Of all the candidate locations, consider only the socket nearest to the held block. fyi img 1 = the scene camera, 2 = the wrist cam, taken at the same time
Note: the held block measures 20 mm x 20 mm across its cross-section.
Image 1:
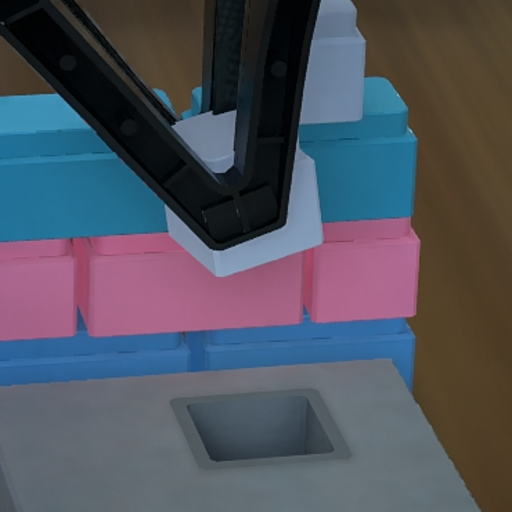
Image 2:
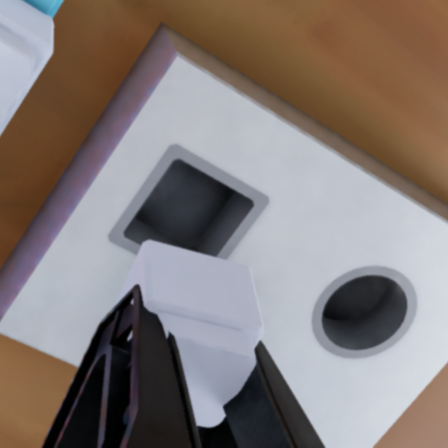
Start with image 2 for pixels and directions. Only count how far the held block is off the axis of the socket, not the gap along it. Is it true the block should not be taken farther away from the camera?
No
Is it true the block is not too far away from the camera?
Yes
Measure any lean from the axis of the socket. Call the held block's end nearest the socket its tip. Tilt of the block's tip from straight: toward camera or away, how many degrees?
Toward, 7°
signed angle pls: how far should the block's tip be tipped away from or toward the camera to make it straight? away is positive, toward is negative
+7°
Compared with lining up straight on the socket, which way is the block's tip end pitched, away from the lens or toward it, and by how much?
Toward the lens, 7°
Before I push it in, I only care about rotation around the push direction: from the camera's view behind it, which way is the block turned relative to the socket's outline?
Counterclockwise
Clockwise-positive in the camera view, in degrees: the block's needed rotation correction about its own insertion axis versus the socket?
13°
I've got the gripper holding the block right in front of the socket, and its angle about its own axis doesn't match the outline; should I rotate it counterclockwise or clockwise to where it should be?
Rotate it 13° clockwise.
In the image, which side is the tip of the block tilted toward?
Right
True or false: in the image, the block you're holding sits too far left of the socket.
True
